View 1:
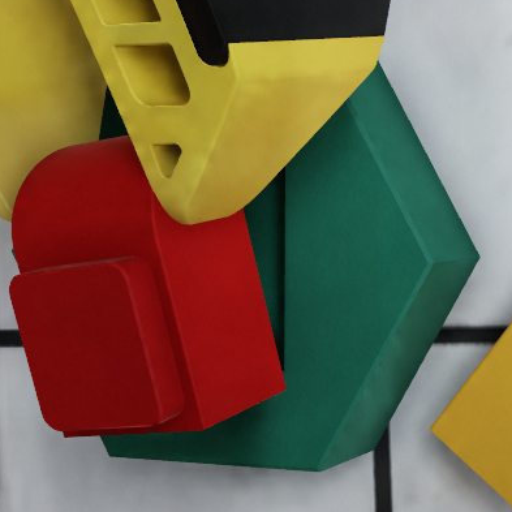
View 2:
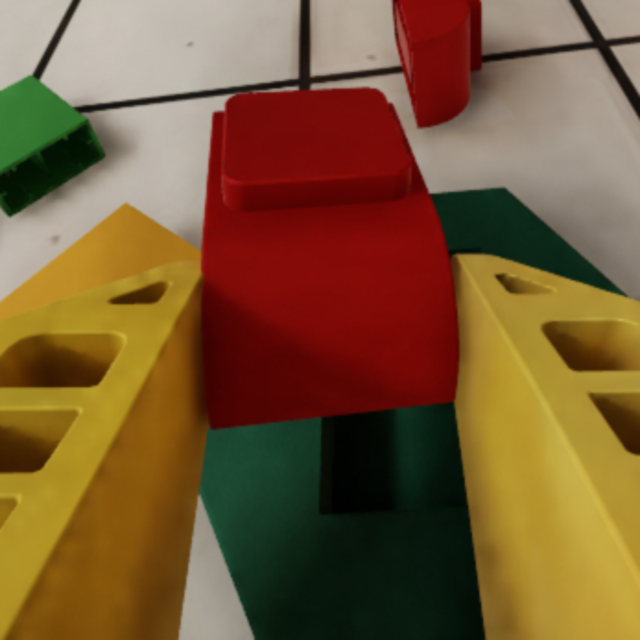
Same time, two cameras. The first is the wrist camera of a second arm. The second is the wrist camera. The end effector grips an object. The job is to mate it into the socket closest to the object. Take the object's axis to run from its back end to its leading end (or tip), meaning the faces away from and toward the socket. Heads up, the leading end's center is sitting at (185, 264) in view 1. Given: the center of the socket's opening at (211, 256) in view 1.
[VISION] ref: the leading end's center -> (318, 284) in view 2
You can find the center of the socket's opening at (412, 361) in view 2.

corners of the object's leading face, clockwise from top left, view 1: (86, 142), (222, 117), (287, 389), (152, 399)
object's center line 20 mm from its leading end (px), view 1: (90, 294)
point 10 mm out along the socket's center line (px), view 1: (177, 259)
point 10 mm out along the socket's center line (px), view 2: (409, 330)
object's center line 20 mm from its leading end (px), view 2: (317, 180)
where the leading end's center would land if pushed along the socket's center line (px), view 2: (339, 368)
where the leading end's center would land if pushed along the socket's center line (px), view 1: (271, 257)
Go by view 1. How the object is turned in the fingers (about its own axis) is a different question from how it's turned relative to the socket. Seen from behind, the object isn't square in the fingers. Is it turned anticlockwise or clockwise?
anticlockwise
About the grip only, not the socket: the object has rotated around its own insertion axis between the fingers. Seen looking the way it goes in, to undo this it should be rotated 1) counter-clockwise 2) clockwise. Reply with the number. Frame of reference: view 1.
2
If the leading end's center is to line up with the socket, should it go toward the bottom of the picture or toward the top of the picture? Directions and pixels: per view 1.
up
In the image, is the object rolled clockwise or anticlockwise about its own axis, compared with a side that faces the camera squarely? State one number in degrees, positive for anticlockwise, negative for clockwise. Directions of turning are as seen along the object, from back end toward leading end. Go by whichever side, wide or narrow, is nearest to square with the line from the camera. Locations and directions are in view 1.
-8
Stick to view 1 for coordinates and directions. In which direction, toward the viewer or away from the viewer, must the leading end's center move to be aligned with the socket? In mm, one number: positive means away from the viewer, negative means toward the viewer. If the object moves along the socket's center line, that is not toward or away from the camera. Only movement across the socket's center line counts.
13
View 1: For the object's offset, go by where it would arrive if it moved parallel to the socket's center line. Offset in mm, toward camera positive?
13 mm
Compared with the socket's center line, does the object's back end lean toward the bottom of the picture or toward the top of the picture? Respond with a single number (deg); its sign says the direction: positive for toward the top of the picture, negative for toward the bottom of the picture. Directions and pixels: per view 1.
-10
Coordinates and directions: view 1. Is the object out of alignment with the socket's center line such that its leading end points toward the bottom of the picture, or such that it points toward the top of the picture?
up
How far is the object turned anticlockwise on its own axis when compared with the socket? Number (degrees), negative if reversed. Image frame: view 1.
8
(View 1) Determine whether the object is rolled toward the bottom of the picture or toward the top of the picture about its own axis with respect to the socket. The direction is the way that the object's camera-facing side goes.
up
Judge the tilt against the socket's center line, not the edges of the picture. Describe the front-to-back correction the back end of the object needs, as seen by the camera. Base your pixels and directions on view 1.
Leaning toward the camera
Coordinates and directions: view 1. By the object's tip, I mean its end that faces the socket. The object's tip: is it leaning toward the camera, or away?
toward
